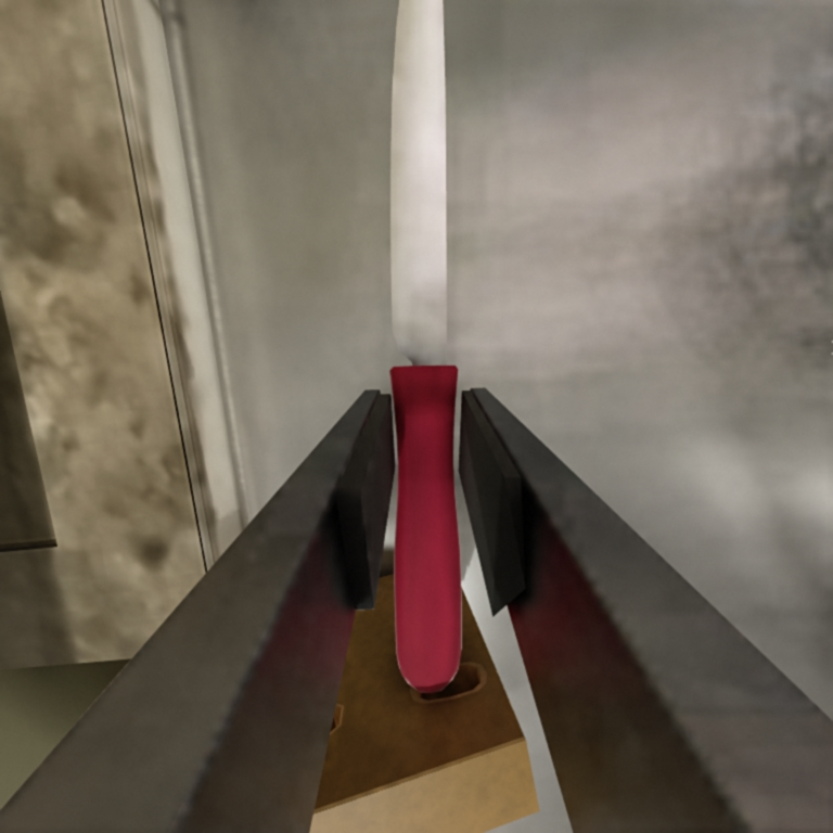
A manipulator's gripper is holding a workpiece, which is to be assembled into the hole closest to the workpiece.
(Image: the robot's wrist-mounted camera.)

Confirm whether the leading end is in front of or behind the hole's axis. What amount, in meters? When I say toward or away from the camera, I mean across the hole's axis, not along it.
in front, 0.0030 m
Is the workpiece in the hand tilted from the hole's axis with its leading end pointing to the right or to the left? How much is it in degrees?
left, 10 degrees
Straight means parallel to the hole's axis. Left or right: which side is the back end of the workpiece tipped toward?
Right
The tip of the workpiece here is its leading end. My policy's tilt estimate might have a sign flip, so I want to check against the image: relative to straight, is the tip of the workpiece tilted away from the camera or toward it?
The tip is tilted away from the camera.
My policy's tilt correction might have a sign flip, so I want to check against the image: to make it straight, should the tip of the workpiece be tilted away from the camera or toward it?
The tip should be tilted toward the camera.
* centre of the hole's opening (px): [448, 681]
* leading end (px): [429, 685]
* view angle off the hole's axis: 42 degrees
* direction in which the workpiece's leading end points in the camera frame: [0.02, 0.99, 0.15]
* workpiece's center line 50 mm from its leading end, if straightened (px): [397, 536]
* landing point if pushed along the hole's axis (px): [432, 697]
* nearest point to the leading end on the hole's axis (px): [445, 670]
